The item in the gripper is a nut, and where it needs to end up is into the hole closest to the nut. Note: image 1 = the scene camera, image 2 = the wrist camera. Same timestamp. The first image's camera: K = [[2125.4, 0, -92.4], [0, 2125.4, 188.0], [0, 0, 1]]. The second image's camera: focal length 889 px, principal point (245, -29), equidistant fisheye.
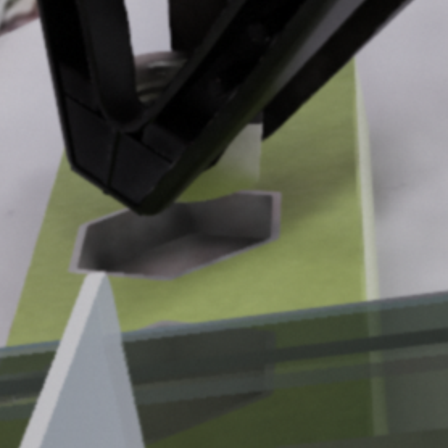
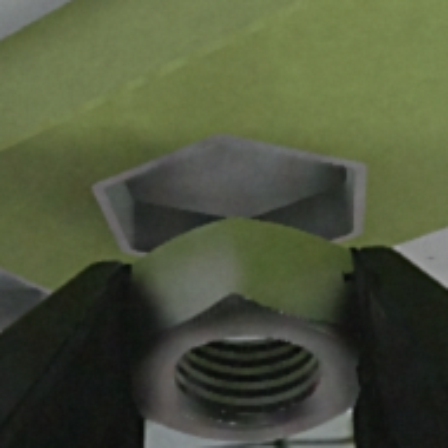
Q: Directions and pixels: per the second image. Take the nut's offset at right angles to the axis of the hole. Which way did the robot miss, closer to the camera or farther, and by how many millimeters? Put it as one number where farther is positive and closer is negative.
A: -3.0 mm
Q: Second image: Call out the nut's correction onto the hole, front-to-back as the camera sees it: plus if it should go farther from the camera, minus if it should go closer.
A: +3.0 mm
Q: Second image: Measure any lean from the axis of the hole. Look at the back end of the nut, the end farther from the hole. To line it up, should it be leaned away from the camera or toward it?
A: Away
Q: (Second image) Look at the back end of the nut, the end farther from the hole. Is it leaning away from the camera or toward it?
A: Toward it
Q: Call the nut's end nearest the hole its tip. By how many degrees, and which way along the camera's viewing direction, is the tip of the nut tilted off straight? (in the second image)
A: 16.8° away from the camera
